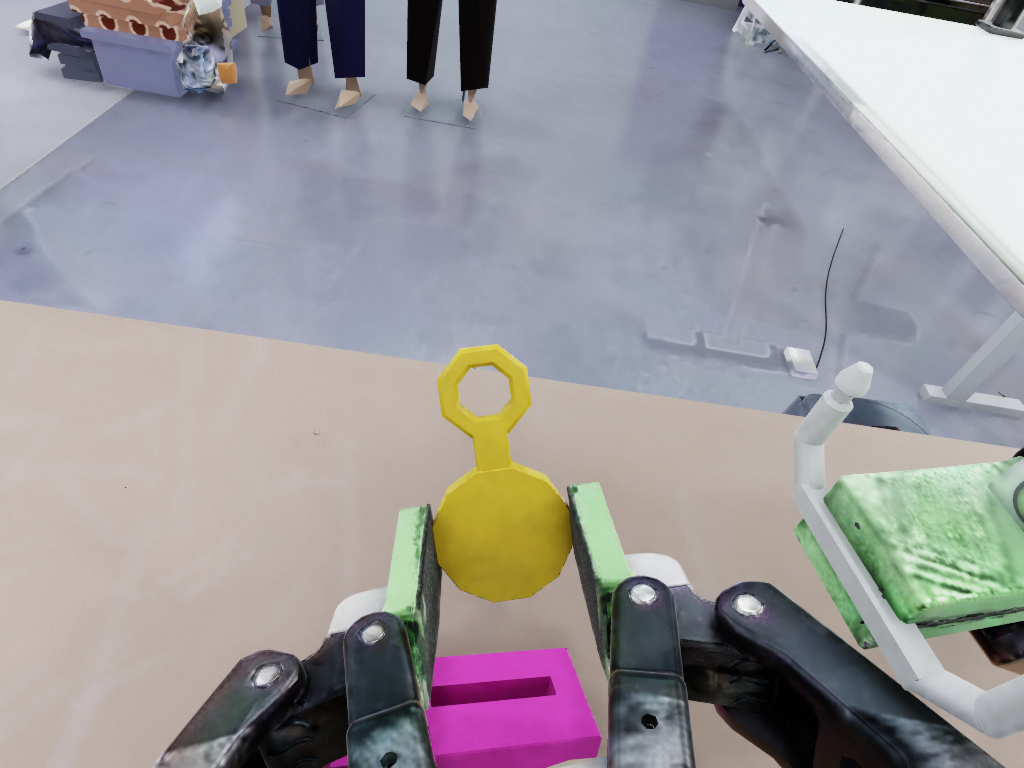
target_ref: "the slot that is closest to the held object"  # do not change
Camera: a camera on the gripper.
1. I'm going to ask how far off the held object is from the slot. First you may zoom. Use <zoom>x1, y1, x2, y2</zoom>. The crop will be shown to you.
<zoom>280, 250, 780, 750</zoom>
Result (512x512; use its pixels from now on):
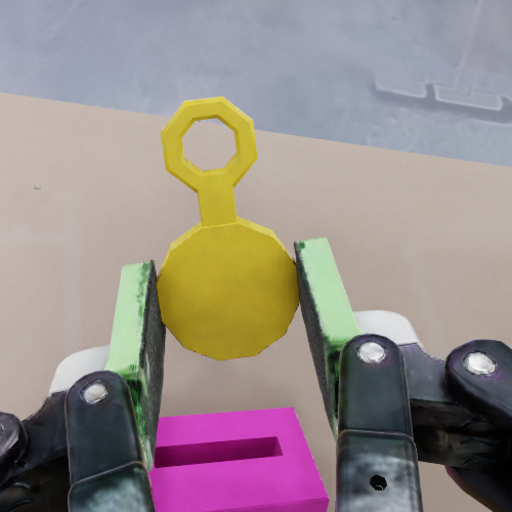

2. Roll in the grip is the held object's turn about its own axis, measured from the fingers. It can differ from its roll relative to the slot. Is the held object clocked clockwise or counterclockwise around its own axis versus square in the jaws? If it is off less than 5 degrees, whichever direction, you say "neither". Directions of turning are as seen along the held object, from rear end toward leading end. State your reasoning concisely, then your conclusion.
Across its leading end, its midline runs from x=208, y=357 to x=264, y=349
Square in the fingers, that would run from x=208, y=357 to x=264, y=349
So it's rolled about 0°
Final answer: neither

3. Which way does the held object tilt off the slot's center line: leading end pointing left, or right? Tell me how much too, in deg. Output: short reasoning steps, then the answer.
Leading end at x=236, y=353
50 mm back along its center line: x=212, y=168
If it were straight, that would be at x=265, y=183
The difference has a component of 56.9 px left
At about 4.13 px/mm, that's 56.9 / 4.13 = 13.8 mm
Its rear end leans asin(13.8 / 50) = 16° that way, so its leading end points right
Final answer: Right, 16 degrees

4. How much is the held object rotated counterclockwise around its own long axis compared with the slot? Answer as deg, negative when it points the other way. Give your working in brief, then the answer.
Across its leading end, its midline runs from x=208, y=357 to x=264, y=349
Matched to the slot, that would run from x=209, y=359 to x=263, y=346
So it's rolled about 10° clockwise
Final answer: -10

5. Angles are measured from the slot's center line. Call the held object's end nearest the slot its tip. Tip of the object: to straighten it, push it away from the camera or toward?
Away

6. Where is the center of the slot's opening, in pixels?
x=218, y=451

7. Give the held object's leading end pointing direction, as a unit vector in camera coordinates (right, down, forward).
[0.12, 0.98, 0.15]

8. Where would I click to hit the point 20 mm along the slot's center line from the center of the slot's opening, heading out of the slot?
x=227, y=397

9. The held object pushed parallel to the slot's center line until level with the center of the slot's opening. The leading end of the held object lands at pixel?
x=220, y=450
